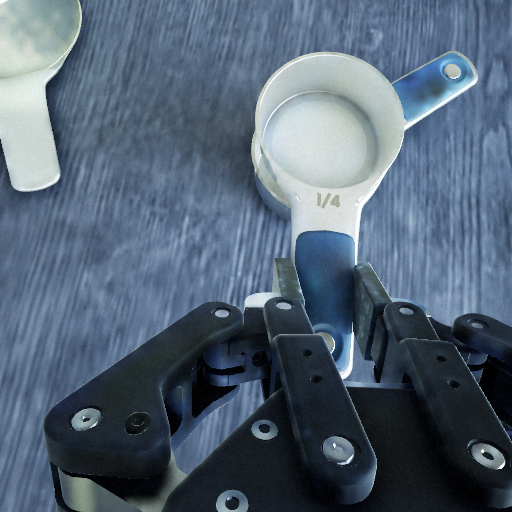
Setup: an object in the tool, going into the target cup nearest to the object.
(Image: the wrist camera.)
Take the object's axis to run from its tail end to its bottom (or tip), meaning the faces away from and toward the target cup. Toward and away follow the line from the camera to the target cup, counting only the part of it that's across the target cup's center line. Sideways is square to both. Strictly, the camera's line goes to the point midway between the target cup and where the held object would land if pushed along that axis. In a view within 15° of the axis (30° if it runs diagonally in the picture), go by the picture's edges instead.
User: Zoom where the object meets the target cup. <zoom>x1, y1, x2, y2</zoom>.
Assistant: <zoom>210, 70, 440, 300</zoom>
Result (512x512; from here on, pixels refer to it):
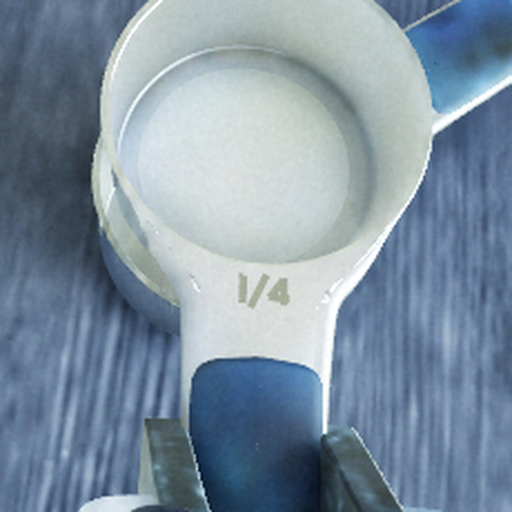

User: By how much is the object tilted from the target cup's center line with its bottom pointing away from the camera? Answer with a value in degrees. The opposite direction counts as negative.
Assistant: 5

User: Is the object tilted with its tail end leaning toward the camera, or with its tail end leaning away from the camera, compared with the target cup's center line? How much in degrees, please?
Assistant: Toward, 5 degrees

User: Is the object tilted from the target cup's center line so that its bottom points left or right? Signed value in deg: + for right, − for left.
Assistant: 1

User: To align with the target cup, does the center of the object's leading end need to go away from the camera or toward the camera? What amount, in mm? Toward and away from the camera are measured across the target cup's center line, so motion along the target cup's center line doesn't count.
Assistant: Away, 5.1 mm

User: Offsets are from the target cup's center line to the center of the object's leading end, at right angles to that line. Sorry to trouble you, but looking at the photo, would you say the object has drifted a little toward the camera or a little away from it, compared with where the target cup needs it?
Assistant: toward

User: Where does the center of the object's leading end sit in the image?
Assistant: x=243, y=168

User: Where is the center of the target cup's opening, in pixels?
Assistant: x=240, y=182

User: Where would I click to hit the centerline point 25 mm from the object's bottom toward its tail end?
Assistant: x=268, y=110

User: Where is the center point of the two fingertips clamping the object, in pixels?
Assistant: x=243, y=472

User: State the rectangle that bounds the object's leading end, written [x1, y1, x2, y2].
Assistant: [111, 45, 374, 296]

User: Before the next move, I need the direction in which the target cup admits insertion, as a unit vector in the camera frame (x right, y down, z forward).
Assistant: [-0.09, 0.23, 0.97]

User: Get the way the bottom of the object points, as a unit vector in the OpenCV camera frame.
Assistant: [-0.03, 0.16, 0.99]

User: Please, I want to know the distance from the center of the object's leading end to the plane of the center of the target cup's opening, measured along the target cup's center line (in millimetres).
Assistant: 14.5 mm

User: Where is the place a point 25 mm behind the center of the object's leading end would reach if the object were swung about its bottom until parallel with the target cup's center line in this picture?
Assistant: x=275, y=102

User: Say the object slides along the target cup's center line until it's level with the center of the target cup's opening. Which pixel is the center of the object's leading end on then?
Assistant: x=228, y=199
